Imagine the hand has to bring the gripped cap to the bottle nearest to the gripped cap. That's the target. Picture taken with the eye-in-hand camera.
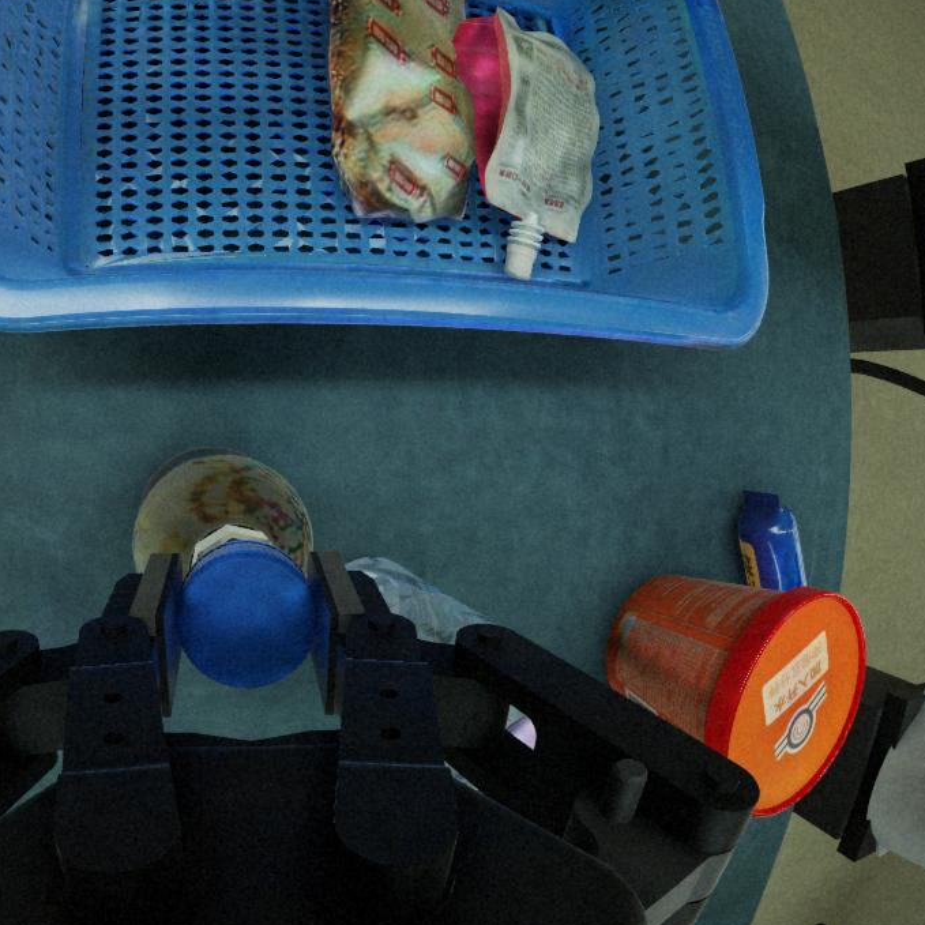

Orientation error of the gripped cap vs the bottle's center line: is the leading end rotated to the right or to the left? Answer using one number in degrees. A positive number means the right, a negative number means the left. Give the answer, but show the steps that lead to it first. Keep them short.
Leading end at (245, 605)
10 mm back along its center line: (246, 614)
If it were straight, that would be at (250, 616)
The difference has a component of 3.8 px to the left
At about 4.59 px/mm, that's 3.8 / 4.59 = 0.8 mm
Its tail end leans asin(0.8 / 10) = 5° that way, so its leading end points to the right
So: 5

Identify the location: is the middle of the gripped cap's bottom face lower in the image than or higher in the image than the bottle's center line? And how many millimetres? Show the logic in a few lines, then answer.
Leading end at (245, 605), bottle at (239, 581)
Gap along the axis ≈ 13.3 mm
Pushed straight on, it lands at (239, 592)
Its miss has a component of 11.1 px toward the bottom of the picture
Scale that way ≈ 3.91 px/mm
Offset = 11.1 / 3.91 = 2.8 mm
So: lower, 2.8 mm
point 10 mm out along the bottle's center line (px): (243, 590)
